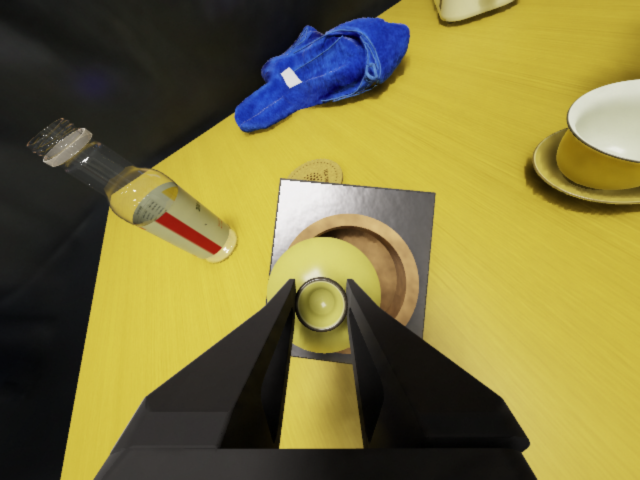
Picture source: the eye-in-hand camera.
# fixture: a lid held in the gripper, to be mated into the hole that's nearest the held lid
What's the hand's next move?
Shift the lid 16.9 mm right and 6.9 mm up in the image. Then push it straight in.
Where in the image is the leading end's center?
(323, 293)
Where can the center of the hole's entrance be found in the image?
(348, 282)
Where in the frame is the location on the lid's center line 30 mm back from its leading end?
(321, 303)
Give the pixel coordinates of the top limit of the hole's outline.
(347, 225)
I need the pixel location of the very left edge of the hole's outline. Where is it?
(291, 282)
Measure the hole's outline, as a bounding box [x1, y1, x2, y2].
[291, 226, 405, 340]
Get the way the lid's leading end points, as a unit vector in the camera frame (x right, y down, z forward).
[0.05, 0.07, 1.00]
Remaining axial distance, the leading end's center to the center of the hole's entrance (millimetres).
Can't tell exactly when looking along the axis: about 0 to 7 mm. A look from the side would settle it.
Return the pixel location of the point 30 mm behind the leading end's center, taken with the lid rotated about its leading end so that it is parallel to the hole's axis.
(321, 305)
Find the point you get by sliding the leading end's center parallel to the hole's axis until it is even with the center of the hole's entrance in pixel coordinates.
(323, 292)
